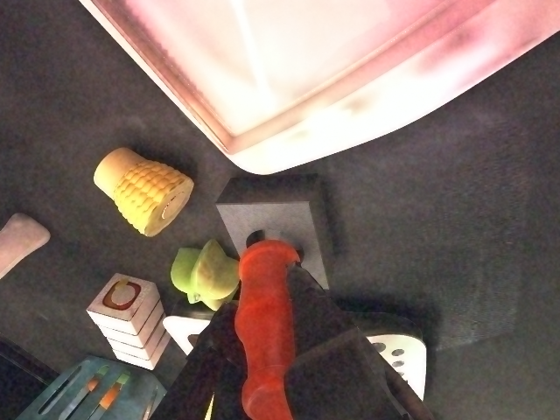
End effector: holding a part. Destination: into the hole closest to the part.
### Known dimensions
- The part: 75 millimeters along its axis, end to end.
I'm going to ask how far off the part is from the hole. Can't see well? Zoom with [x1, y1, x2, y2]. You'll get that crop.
[110, 160, 370, 420]
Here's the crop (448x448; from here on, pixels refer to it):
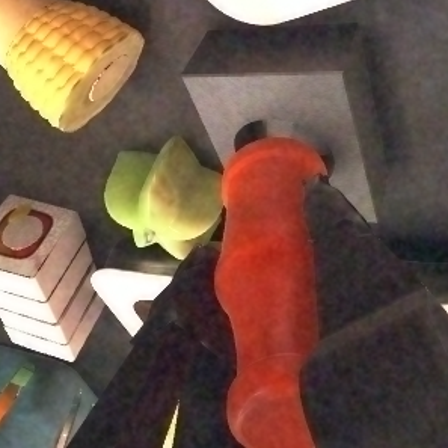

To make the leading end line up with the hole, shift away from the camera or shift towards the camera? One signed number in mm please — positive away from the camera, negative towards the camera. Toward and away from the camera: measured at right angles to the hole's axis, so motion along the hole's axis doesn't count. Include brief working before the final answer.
Leading end at (275, 177), hole at (283, 155)
Gap along the axis ≈ 9.1 mm
Pushed straight in, it lands at (283, 154)
Its miss has a component of 1.4 px towards the camera
Scale that way ≈ 2.08 px/mm
Offset = 1.4 / 2.08 = 0.7 mm
Answer: 0.7

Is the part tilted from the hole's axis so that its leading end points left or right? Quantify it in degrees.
13° left

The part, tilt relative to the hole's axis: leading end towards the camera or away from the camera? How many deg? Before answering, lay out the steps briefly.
If it were straight, the part would be seen about 54° from end-on
It's seen about 35° from end-on
Its back end leans 54 - 35 = 19° towards the camera, so its leading end points away from the camera
Answer: 19° away
